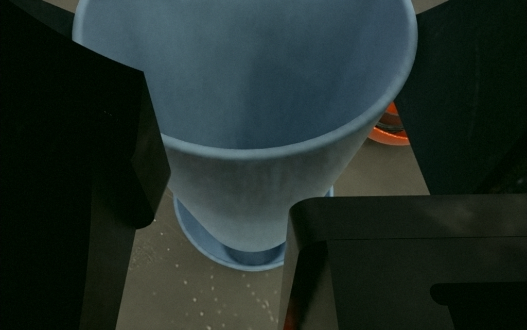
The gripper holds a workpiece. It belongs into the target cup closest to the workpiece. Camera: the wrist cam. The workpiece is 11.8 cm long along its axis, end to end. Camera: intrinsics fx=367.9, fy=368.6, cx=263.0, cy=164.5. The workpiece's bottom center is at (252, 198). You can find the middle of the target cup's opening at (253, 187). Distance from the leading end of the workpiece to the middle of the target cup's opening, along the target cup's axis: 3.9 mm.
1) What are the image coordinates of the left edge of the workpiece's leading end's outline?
(198, 199)

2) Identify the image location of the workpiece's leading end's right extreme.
(305, 198)

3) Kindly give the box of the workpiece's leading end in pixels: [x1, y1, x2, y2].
[199, 152, 305, 252]

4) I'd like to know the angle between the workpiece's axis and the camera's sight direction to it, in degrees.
22°

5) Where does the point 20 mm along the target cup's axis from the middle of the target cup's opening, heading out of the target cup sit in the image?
(253, 173)

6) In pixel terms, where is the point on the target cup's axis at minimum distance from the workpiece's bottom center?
(253, 184)

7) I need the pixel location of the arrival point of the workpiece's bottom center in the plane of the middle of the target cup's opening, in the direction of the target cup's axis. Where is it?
(252, 201)

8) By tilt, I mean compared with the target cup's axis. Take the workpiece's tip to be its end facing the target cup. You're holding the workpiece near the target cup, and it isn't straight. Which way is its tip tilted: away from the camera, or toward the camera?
toward

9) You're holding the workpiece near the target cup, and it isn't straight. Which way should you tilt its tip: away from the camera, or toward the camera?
away

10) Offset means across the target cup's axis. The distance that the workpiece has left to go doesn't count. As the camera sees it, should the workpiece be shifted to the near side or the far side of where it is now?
the far side
